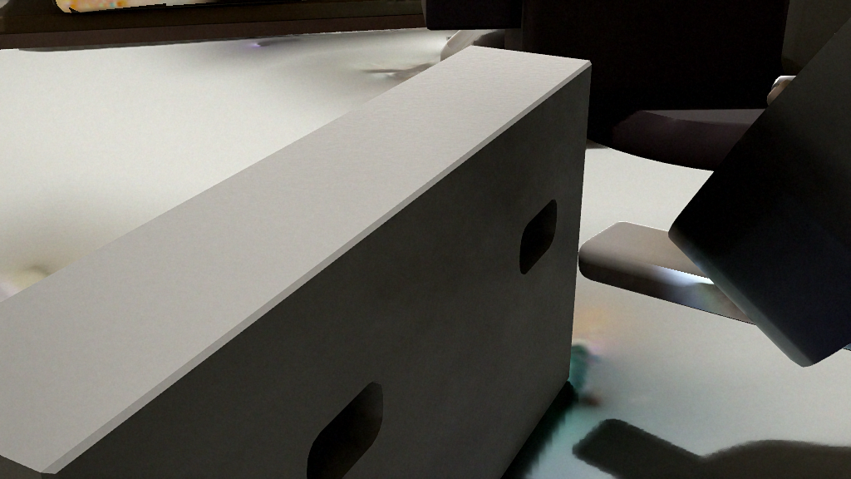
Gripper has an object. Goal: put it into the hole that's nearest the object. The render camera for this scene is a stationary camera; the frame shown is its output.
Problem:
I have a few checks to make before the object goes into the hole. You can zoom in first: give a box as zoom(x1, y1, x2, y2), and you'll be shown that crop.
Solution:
zoom(460, 90, 750, 380)
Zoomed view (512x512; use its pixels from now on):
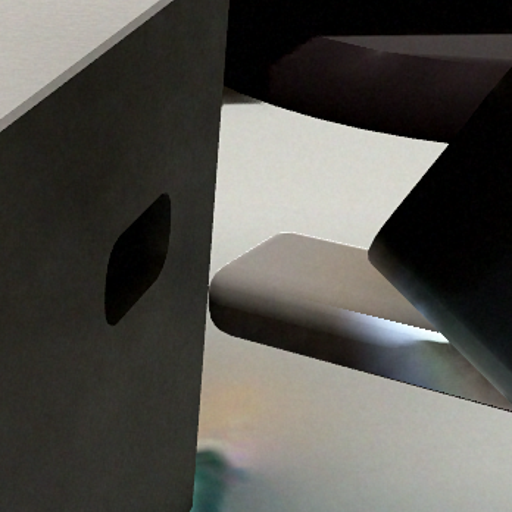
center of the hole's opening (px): (139, 258)
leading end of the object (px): (237, 276)
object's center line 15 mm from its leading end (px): (369, 309)
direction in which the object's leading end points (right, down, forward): [-0.75, -0.21, 0.63]
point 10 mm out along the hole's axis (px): (235, 279)
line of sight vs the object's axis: 61.3°
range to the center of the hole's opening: 16.7 cm
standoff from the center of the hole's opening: 7 mm
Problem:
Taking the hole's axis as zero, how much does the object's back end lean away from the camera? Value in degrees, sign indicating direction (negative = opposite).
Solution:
-13.8
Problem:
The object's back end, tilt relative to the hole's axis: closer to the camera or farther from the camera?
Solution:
closer
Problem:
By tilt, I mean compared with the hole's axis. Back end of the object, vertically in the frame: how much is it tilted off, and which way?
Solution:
1.5°, down
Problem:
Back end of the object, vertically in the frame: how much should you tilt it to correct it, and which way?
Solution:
1.5°, up
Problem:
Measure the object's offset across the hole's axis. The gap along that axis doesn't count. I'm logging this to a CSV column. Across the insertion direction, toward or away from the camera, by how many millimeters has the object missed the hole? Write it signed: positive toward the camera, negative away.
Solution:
-12
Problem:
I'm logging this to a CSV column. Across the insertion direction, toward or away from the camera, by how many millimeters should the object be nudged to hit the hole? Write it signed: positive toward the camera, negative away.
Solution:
12
